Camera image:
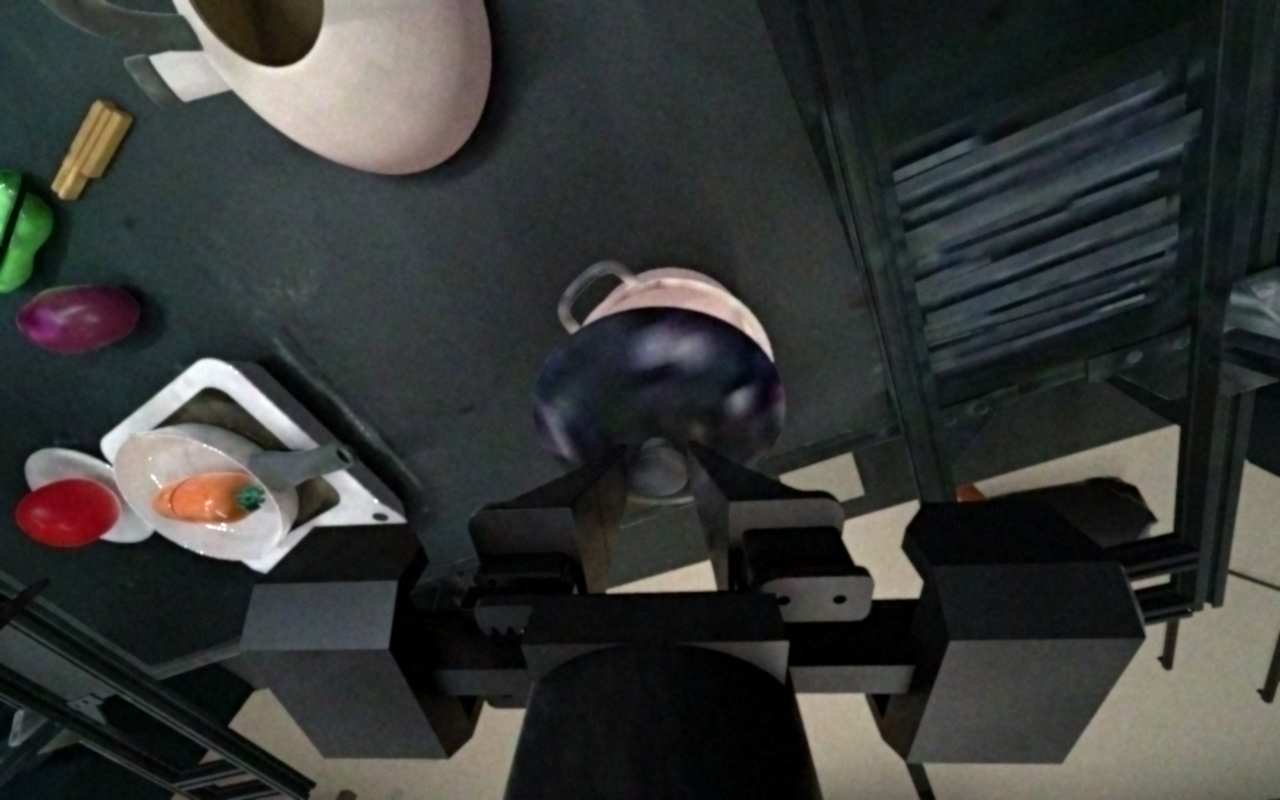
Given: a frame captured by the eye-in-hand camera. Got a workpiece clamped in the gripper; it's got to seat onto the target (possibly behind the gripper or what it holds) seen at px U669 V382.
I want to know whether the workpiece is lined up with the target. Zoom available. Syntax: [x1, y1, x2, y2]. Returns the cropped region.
[360, 170, 810, 620]
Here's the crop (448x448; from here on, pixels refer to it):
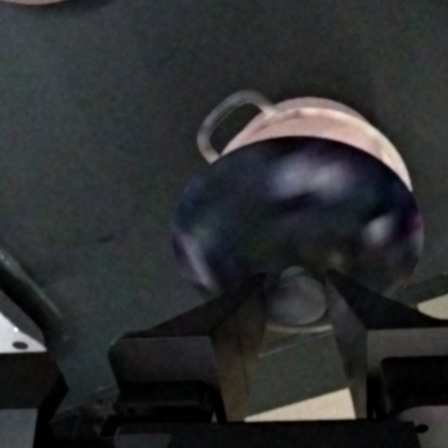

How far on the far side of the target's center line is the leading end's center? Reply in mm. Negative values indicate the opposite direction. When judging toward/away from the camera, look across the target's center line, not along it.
0.8

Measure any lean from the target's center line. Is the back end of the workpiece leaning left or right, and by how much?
Right, 2°

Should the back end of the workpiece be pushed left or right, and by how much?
Left, 2°

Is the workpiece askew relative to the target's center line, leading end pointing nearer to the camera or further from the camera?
Nearer

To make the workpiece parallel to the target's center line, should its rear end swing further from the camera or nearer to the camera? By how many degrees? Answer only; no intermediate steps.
Nearer, 10°
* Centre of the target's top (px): [308, 211]
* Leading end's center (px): [296, 248]
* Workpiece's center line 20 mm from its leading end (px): [296, 279]
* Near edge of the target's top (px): [309, 107]
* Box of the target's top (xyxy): [207, 108, 411, 294]
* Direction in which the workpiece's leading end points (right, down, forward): [0.02, -0.61, 0.80]
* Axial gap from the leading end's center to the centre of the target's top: 39.6 mm
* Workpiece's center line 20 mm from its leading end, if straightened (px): [295, 272]
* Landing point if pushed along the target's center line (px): [297, 212]
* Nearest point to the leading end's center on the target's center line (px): [308, 247]
